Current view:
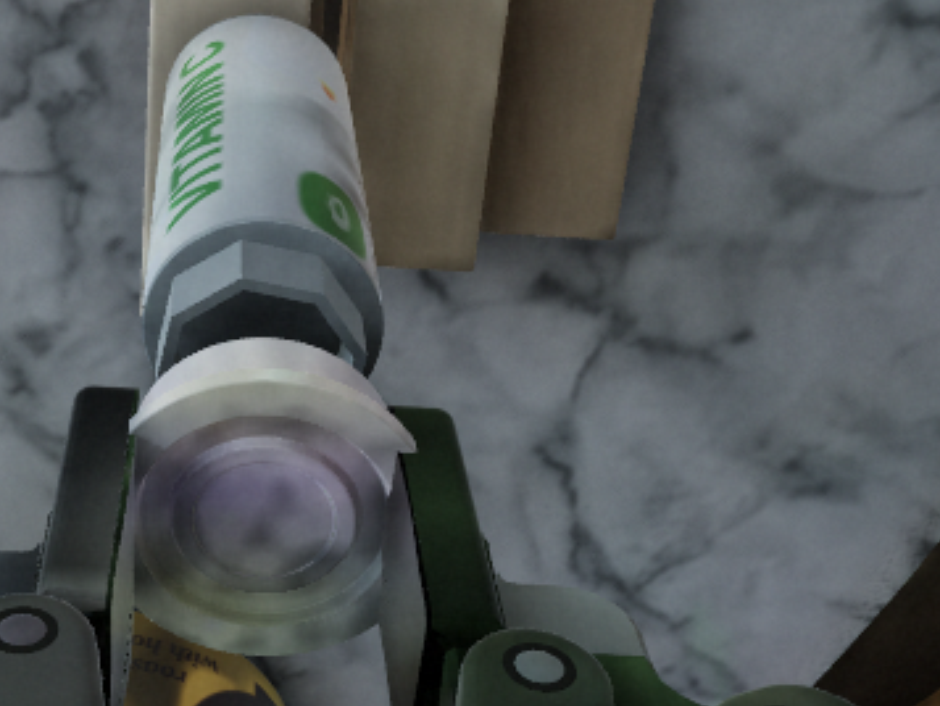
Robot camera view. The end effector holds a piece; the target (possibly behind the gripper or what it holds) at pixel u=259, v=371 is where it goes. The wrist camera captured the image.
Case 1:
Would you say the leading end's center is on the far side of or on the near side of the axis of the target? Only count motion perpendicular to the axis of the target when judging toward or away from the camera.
Far side
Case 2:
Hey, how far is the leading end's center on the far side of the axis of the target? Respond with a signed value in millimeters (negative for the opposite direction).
5.2
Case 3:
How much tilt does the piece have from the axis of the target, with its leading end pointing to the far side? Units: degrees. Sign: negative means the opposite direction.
-2
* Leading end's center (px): [262, 447]
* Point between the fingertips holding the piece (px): [262, 471]
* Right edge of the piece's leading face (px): [396, 447]
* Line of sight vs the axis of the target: 31°
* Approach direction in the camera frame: [0.05, -0.39, 0.92]
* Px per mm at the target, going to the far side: 7.8
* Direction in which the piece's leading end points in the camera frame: [0.06, -0.43, 0.90]
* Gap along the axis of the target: 7.2 mm
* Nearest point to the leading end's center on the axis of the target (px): [260, 406]
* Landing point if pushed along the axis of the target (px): [261, 411]
